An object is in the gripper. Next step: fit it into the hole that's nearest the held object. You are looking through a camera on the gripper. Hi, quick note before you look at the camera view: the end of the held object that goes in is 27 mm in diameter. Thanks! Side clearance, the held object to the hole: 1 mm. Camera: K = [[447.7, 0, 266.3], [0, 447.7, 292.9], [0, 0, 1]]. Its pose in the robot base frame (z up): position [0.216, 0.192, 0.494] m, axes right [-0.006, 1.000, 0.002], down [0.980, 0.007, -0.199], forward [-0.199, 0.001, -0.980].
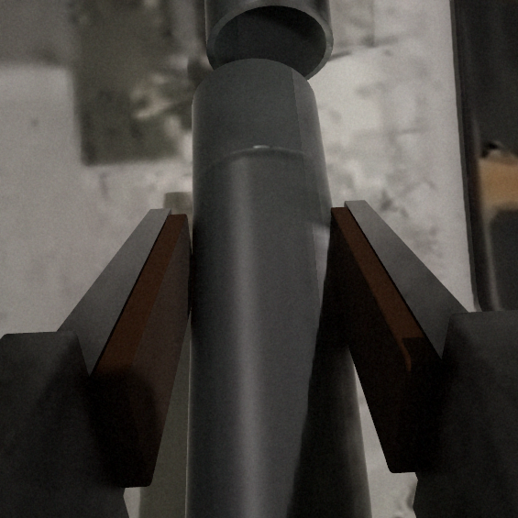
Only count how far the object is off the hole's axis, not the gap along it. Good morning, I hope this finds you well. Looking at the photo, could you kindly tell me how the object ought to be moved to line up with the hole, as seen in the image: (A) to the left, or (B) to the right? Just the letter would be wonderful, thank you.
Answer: B
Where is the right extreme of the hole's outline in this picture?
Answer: x=326, y=45
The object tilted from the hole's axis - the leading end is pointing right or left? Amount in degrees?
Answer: 1 degree right
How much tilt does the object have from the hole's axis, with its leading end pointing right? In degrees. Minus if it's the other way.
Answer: 1
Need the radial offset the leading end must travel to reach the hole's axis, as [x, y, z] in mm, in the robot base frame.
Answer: [-0.6, 5.0, -14.8]
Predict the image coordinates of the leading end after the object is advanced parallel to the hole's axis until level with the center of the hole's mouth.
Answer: x=248, y=5
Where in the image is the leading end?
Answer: x=254, y=112
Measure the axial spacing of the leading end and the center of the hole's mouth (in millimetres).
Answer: 27.0
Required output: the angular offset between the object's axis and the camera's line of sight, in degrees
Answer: 44
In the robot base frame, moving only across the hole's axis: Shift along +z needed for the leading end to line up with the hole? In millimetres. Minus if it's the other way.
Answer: -14.8
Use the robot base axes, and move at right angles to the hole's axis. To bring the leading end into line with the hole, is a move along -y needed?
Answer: No
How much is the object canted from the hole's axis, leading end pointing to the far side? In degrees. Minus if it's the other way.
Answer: 14
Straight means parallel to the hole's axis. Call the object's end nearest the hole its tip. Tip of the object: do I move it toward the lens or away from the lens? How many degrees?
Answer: Toward the lens, 14°
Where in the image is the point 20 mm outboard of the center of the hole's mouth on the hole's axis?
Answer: x=274, y=120
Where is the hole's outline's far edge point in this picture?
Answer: x=271, y=86
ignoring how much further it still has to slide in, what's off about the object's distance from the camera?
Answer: it's too close
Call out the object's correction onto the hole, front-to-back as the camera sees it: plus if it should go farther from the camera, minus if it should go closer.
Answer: +14.9 mm
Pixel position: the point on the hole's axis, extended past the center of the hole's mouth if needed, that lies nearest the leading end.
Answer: x=276, y=145
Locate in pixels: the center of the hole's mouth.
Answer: x=269, y=50
